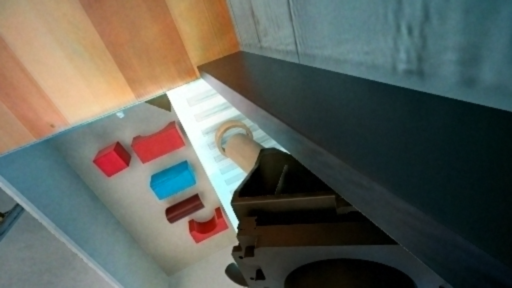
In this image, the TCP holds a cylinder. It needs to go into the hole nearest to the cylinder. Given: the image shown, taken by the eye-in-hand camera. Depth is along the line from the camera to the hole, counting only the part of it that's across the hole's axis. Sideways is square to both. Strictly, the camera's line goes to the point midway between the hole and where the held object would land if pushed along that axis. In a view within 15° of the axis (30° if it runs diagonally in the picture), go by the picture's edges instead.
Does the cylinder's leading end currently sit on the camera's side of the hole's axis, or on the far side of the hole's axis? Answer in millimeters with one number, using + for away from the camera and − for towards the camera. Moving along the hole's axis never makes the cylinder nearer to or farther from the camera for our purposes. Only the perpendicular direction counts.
-1.8
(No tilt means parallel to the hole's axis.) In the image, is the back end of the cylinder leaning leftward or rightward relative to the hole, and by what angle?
Rightward, 12°
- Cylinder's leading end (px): x=237, y=146
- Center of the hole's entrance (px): x=235, y=142
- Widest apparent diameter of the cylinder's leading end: 28 px
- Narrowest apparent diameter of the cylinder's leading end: 23 px
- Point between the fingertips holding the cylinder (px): x=272, y=162
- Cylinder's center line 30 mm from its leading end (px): x=252, y=157
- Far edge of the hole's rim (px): x=242, y=153
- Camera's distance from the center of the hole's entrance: 25.2 cm
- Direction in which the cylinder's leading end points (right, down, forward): [-0.52, -0.34, 0.78]
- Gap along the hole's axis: 13.8 mm
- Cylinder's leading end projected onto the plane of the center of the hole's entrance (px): x=234, y=141
